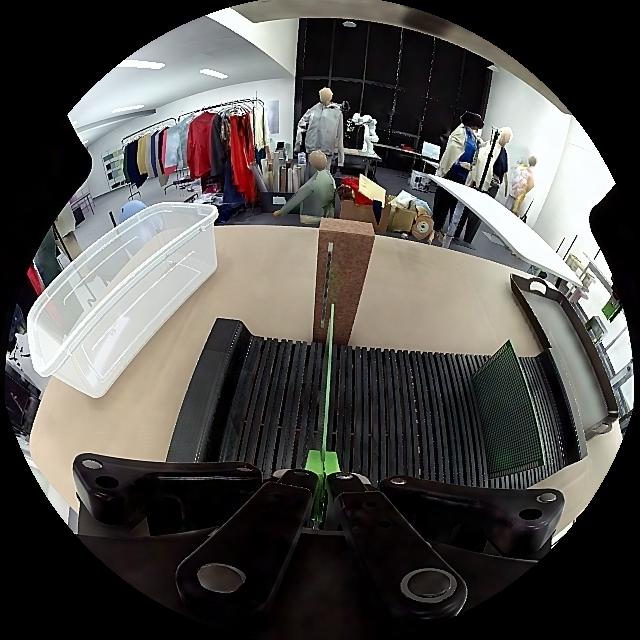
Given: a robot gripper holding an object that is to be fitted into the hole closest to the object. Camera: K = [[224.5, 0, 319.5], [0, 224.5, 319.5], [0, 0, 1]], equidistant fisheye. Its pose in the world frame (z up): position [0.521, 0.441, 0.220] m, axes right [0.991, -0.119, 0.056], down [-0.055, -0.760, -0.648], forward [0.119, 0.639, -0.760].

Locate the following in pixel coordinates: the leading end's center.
(327, 339)
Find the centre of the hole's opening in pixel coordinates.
(325, 292)
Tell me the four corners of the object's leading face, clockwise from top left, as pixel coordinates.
(331, 303), (333, 303), (324, 365), (322, 365)
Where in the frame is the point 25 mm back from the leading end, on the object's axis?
(325, 365)
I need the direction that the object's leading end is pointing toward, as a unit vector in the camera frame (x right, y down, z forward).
[0.07, -0.72, 0.69]
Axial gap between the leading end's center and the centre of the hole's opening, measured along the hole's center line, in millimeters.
33 mm
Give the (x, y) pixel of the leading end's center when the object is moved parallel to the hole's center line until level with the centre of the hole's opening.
(329, 310)
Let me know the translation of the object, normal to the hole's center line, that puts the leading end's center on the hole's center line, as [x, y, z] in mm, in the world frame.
[-5.1, 1.0, 22.1]
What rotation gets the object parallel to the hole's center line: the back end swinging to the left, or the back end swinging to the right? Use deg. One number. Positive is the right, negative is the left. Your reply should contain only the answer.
0
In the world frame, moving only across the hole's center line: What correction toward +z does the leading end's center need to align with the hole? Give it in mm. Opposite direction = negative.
22
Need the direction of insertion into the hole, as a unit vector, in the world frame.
[0.20, 0.98, 0.00]
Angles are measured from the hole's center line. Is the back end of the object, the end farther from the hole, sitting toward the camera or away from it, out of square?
Toward the camera
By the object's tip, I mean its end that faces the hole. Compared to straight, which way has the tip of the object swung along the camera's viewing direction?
Away from the camera
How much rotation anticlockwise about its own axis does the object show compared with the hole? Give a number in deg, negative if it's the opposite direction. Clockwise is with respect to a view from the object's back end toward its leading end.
0
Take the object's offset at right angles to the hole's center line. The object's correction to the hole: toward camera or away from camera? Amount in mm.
Toward camera, 22 mm.
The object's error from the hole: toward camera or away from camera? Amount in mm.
Away from camera, 22 mm.
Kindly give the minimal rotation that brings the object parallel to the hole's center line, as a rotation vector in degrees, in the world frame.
[3, -1, 0]
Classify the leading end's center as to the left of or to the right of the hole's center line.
right
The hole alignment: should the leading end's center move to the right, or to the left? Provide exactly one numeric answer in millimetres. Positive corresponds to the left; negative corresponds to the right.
5
